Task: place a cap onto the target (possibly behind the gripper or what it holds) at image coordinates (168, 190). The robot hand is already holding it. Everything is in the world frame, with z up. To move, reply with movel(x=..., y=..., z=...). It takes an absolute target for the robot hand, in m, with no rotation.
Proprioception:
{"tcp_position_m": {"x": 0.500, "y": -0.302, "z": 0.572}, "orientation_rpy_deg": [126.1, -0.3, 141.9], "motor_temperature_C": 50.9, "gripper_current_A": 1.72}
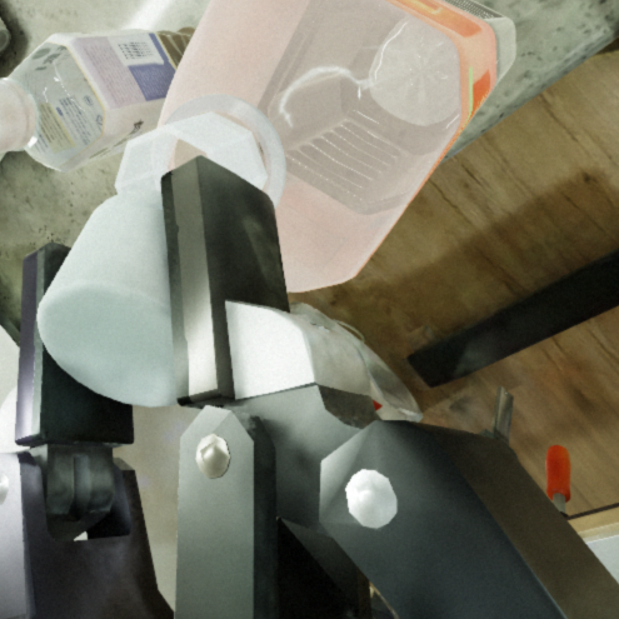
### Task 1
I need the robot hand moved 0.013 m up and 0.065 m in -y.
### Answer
movel(x=0.500, y=-0.367, z=0.585)
